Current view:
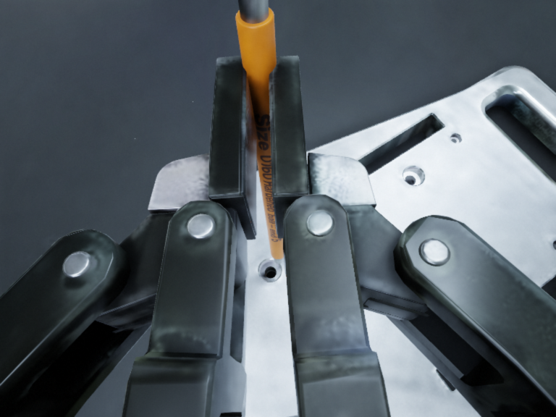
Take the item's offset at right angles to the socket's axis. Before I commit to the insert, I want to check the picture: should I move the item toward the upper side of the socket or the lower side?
Move it toward the lower side in the picture.

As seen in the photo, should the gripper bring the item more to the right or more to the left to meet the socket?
It should bring it more to the left.

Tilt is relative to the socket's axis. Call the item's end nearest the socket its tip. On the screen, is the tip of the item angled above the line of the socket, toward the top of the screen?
No

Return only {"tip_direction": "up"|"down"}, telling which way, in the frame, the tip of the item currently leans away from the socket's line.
{"tip_direction": "down"}
